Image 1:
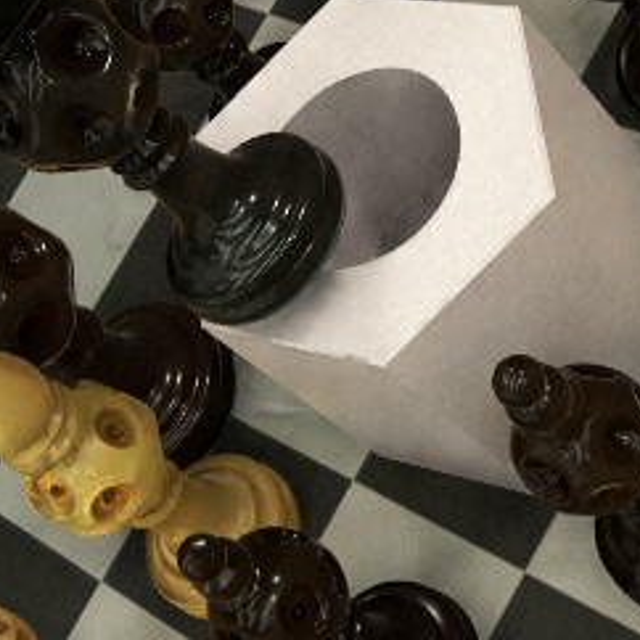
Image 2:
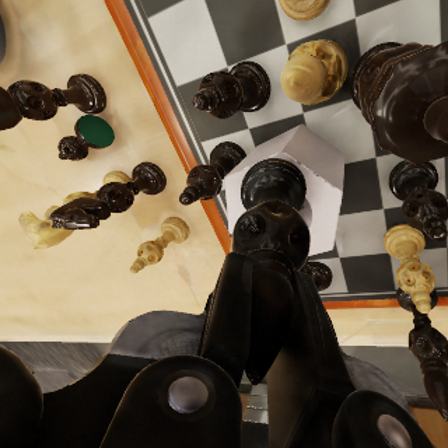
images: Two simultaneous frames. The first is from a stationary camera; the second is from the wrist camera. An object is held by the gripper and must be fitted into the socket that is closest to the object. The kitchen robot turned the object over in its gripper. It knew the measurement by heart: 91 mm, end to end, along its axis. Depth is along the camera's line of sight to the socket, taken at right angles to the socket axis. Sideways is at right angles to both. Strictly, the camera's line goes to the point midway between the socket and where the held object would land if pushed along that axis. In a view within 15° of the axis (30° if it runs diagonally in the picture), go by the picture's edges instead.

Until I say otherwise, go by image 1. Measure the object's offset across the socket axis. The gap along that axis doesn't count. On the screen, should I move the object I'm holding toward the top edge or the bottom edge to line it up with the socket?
top
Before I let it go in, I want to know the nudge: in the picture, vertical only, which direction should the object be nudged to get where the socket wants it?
Up
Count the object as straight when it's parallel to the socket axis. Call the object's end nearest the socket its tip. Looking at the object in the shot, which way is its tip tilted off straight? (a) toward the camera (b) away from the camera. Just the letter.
a
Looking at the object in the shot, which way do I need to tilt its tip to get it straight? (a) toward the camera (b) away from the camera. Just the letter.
b
